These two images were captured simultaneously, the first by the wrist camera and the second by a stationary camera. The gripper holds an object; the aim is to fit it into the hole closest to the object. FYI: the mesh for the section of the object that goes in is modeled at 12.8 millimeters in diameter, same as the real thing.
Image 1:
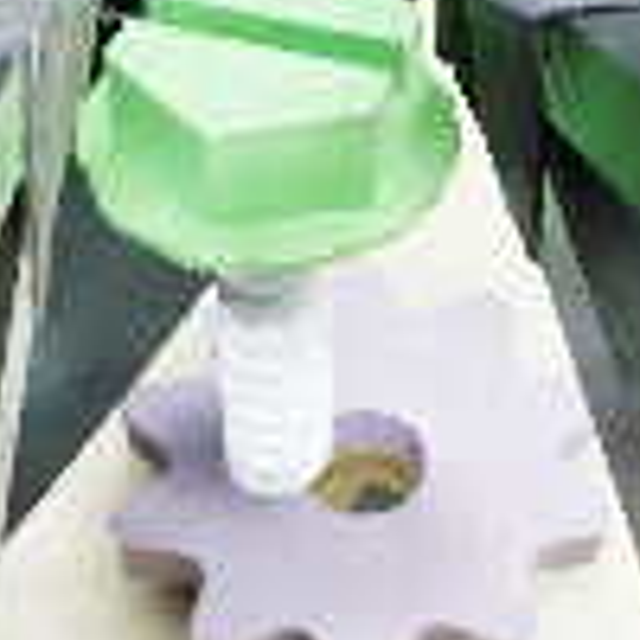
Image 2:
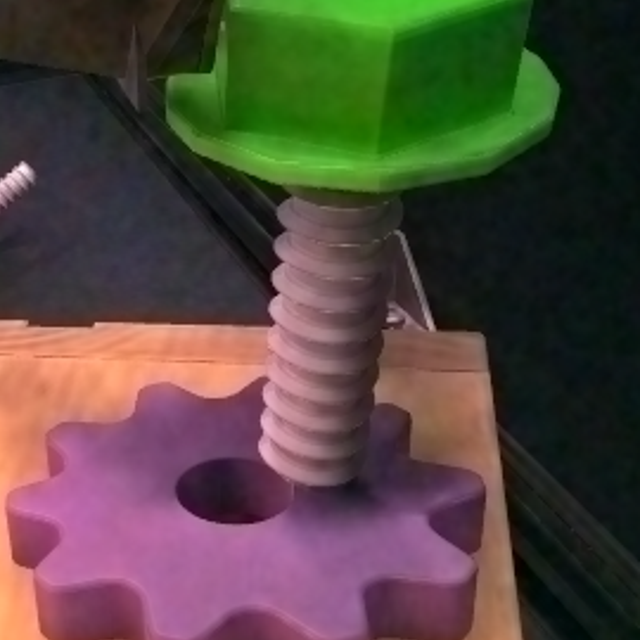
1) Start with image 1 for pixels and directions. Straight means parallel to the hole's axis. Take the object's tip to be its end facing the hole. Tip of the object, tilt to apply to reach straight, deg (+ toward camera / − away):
-9°
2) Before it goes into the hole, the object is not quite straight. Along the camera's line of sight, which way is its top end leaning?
Away from the camera
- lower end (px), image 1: [277, 457]
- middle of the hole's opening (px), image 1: [363, 460]
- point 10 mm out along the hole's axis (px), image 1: [365, 417]
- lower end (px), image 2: [306, 461]
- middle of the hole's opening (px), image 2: [234, 489]
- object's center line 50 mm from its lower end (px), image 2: [350, 66]
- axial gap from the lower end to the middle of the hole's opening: 1.4 mm
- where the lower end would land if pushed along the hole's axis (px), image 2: [306, 471]
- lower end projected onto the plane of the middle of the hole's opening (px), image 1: [277, 463]
